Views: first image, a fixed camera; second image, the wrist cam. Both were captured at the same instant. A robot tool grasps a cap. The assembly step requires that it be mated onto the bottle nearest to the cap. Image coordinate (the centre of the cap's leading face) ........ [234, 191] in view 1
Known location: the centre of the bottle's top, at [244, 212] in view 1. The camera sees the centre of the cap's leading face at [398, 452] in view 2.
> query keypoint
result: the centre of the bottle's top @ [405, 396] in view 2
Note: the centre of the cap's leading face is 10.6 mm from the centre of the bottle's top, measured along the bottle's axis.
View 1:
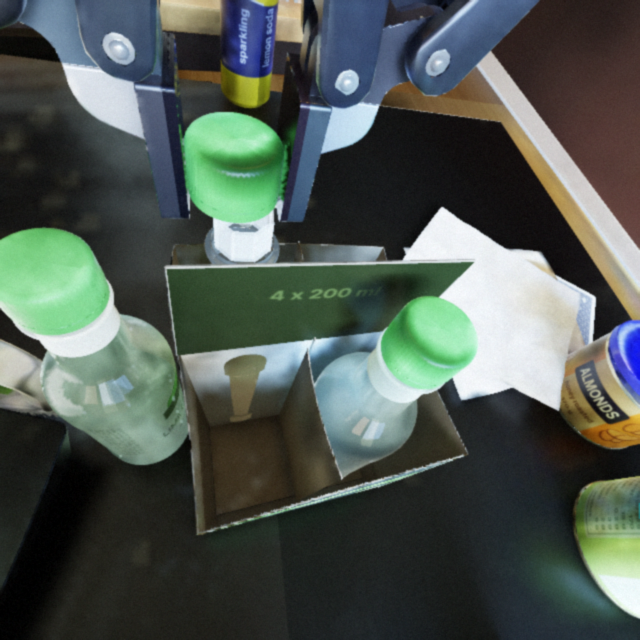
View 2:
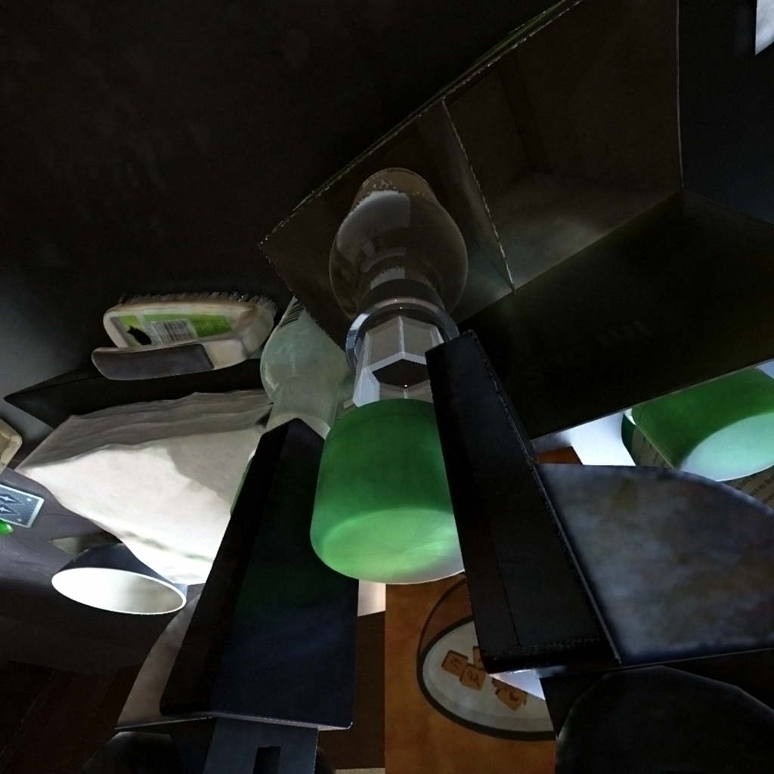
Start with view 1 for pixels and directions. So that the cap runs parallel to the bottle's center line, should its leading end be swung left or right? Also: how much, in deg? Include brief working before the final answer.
Leading end at [234, 191]
10 mm back along its center line: [235, 162]
If it were straight, that would be at [235, 162]
The difference has a component of 0.3 px right
At about 3.8 px/mm, that's 0.3 / 3.8 = 0.1 mm
Its tail end leans asin(0.1 / 10) = 1° that way, so its leading end points left
=> right, 1°
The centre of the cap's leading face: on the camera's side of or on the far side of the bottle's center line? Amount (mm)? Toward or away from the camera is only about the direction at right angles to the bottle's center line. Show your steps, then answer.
View 1: leading end at [234, 191], bottle at [244, 212]
View 2: leading end at [398, 452], bottle at [405, 396]
Let g be the gap along the axis, d the offset away from view 1's camera, and s the offset to the right in view 1
s ≈ -3.2 mm
In view 1 it looks 5.8 mm out along the axis: 0.72 g + 0.69 d + 0.01 s = 5.8
In view 2 it looks 9.6 mm out along the axis: 0.65 g - 0.7 d - 0.28 s = 9.6
Solving: g = 10.6 mm, d = -2.6 mm
=> camera's side, 2.6 mm
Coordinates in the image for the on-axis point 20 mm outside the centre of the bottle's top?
[247, 159]
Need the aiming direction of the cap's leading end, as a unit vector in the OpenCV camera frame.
[-0.22, 0.49, 0.84]
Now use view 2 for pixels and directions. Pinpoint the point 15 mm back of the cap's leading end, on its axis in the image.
[402, 537]
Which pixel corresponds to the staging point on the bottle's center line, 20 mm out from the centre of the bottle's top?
[412, 486]
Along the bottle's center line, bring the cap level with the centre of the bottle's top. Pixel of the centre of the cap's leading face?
[396, 411]
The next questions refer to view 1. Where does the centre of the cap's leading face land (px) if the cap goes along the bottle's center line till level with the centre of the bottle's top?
[233, 217]
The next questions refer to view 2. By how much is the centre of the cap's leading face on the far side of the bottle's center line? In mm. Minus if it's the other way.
3.6
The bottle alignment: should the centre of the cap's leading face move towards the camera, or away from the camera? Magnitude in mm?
towards, 3.6 mm
